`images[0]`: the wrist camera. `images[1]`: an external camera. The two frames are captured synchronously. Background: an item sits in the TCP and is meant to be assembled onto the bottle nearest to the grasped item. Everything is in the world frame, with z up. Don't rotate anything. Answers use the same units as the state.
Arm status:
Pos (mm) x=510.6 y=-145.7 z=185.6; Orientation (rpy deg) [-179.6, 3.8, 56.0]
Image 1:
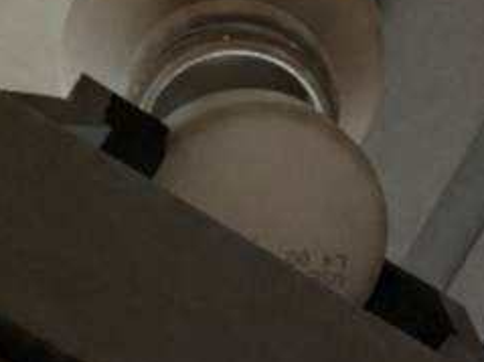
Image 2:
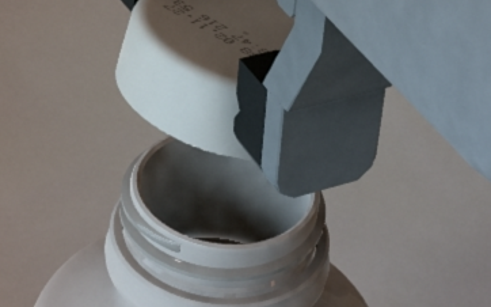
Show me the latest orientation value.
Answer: [-179.6, 3.8, 56.0]
